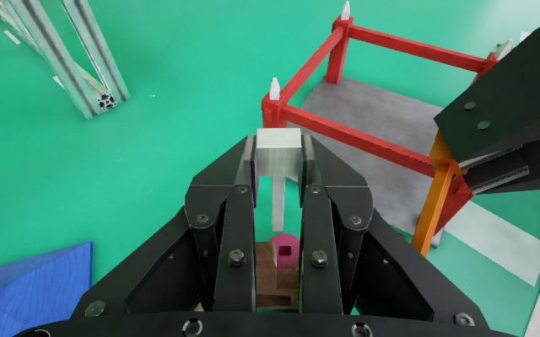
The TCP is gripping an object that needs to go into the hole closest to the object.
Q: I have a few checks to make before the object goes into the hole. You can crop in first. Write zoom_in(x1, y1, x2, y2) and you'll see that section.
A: zoom_in(230, 170, 330, 270)
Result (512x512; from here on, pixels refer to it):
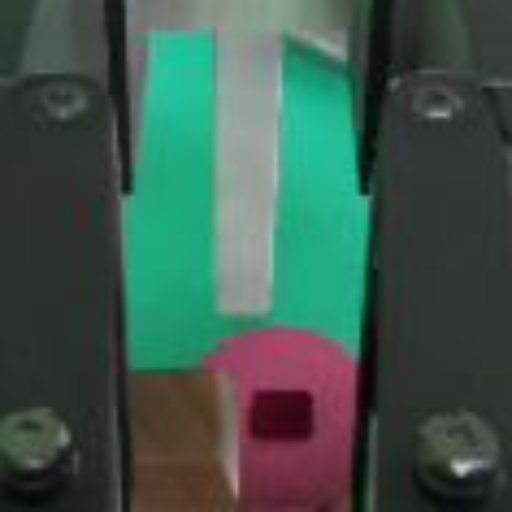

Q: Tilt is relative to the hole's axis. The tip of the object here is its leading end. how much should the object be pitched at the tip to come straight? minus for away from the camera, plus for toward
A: -2°

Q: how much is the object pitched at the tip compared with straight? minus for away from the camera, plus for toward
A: +2°

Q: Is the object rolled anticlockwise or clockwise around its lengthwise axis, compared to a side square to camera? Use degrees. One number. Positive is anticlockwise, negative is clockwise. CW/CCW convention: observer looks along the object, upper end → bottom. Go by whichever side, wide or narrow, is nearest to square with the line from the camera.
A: +2

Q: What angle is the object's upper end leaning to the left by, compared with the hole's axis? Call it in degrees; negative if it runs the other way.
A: +1
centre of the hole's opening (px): [280, 415]
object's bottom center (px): [242, 306]
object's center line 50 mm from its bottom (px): [245, 76]
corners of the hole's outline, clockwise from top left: [246, 390], [312, 390], [315, 440], [247, 440]
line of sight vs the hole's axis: 23°
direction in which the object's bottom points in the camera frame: [0.01, 0.64, 0.77]
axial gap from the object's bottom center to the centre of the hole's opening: 34.6 mm
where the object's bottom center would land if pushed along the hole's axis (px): [238, 413]
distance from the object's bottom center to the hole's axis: 6.1 mm
